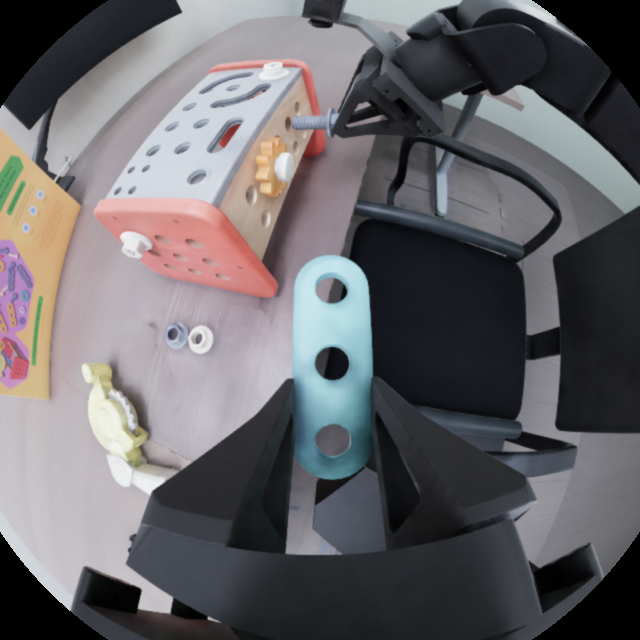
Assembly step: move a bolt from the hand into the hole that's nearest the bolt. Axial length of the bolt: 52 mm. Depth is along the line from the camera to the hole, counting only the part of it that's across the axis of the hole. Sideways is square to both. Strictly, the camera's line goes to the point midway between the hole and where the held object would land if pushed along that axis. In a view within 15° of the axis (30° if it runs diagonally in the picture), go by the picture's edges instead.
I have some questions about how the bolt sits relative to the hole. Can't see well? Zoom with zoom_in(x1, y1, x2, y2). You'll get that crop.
zoom_in(270, 70, 370, 170)
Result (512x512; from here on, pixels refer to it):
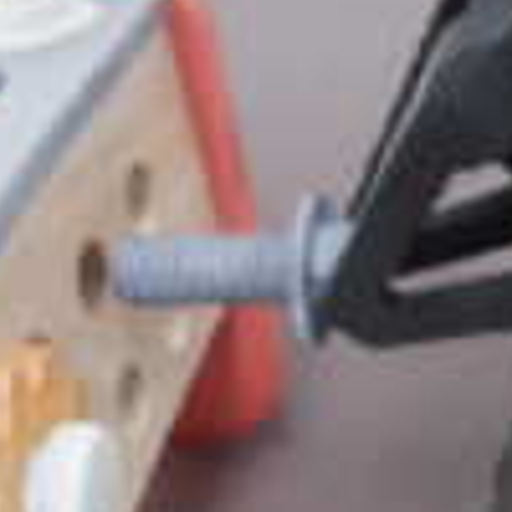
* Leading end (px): (121, 269)
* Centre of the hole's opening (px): (94, 279)
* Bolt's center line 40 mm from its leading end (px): (315, 267)
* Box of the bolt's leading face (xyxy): [109, 237, 133, 302]
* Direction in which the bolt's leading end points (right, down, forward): [-0.97, -0.17, 0.18]
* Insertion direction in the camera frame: [-0.96, -0.17, 0.23]
